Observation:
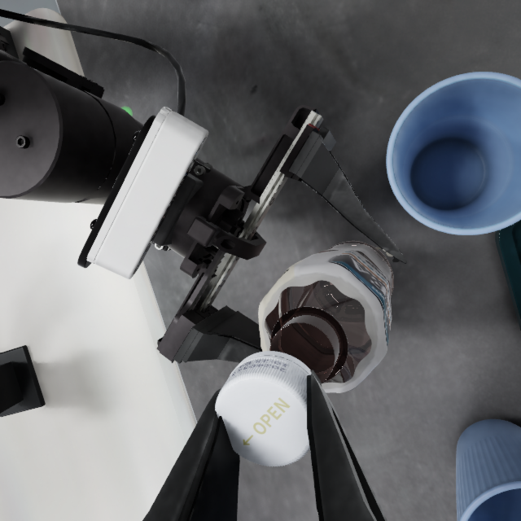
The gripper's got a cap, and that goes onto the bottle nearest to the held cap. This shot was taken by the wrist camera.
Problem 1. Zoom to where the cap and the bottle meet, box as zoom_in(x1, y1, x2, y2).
zoom_in(190, 260, 370, 440)
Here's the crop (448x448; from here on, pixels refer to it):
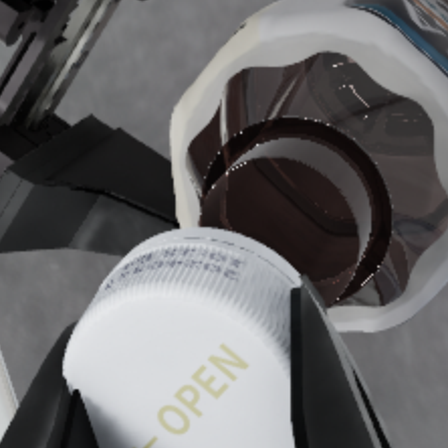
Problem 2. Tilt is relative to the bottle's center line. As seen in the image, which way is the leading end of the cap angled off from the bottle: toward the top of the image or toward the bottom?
top
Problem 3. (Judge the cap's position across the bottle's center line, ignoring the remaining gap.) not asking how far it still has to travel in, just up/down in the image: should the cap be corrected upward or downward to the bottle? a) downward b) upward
b
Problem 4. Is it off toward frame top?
No
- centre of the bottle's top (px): [276, 238]
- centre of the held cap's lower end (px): [213, 335]
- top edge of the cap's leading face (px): [209, 226]
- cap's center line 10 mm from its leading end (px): [193, 380]
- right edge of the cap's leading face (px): [331, 348]
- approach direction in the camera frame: [0.29, -0.09, 0.95]
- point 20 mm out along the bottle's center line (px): [245, 284]
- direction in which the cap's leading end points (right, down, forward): [0.27, -0.24, 0.93]
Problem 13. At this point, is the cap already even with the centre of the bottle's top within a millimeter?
no
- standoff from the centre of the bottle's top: 25.5 mm
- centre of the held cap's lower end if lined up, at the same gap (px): [235, 299]
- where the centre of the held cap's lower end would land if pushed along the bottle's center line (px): [257, 269]
